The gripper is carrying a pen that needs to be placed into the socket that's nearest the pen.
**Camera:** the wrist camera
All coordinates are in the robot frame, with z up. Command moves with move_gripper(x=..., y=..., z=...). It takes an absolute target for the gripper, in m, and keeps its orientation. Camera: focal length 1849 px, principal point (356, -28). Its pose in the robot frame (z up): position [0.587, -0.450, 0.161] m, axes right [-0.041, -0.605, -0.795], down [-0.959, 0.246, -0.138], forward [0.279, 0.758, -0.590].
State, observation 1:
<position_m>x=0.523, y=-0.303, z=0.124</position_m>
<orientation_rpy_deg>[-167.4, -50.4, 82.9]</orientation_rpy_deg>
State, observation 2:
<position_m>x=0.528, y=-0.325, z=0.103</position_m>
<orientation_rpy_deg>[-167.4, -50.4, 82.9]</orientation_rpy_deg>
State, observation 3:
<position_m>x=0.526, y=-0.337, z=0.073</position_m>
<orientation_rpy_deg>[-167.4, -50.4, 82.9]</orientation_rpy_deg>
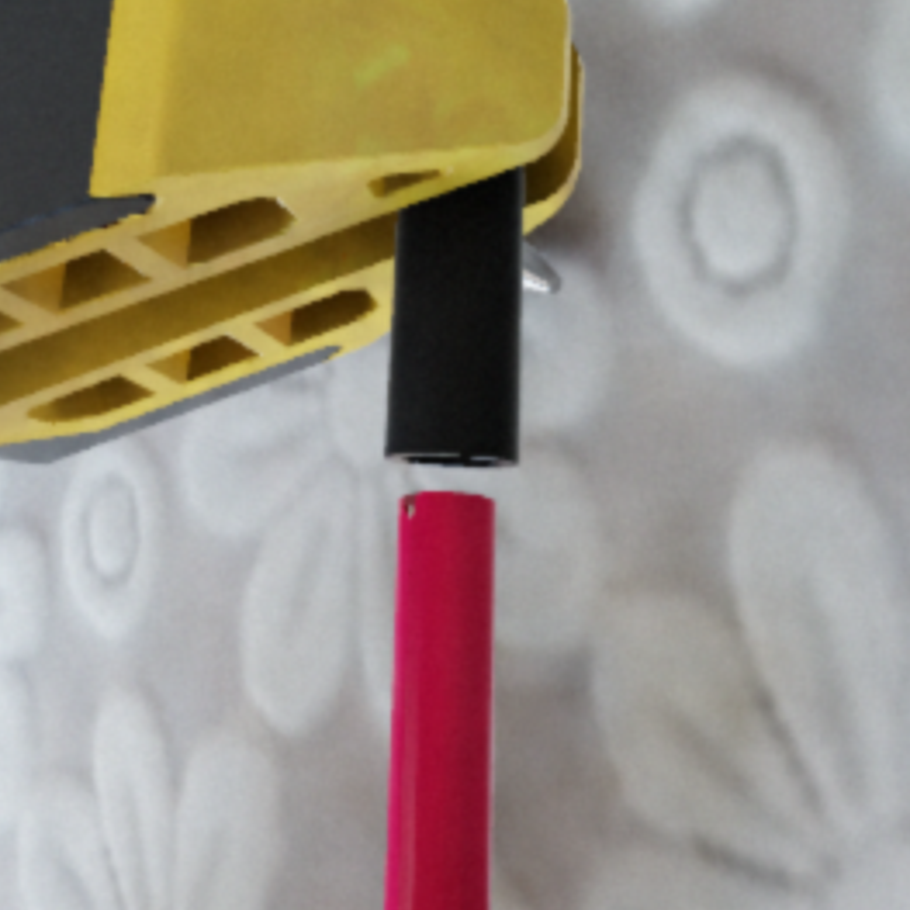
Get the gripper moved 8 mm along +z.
move_gripper(x=0.526, y=-0.337, z=0.081)
